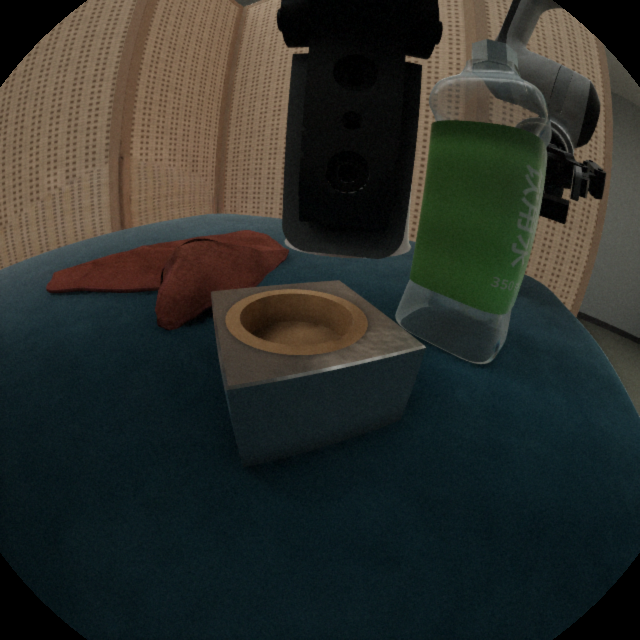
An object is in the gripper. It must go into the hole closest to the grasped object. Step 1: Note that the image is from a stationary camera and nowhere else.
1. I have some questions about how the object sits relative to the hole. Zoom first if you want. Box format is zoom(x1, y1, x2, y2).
zoom(230, 170, 530, 470)
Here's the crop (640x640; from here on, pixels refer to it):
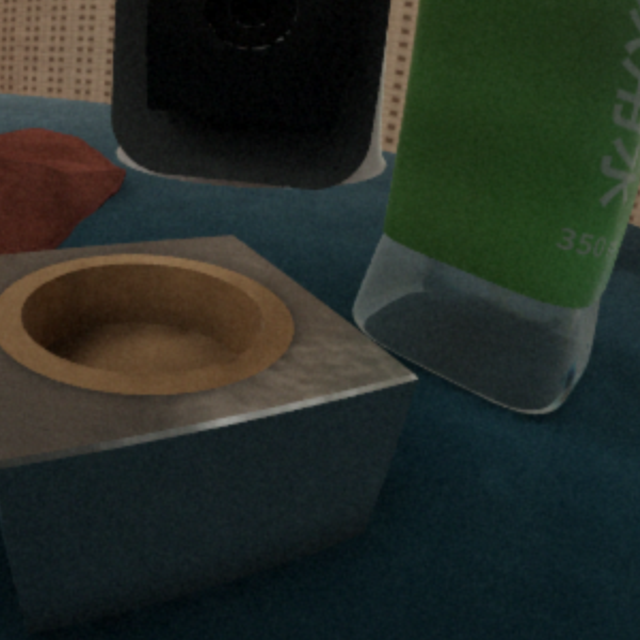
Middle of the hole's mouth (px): (143, 308)
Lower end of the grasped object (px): (252, 149)
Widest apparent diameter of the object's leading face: 270 px
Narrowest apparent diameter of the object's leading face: 62 px
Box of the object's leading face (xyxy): [116, 124, 386, 187]
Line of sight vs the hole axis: 63.3°
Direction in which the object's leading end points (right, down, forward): [0.00, 0.86, 0.50]
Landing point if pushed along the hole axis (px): (232, 320)
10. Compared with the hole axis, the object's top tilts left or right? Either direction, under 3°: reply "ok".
Left
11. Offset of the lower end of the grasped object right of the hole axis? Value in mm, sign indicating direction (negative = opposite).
12.4
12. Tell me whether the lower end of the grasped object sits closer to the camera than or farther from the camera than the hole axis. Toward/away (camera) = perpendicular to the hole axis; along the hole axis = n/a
Closer
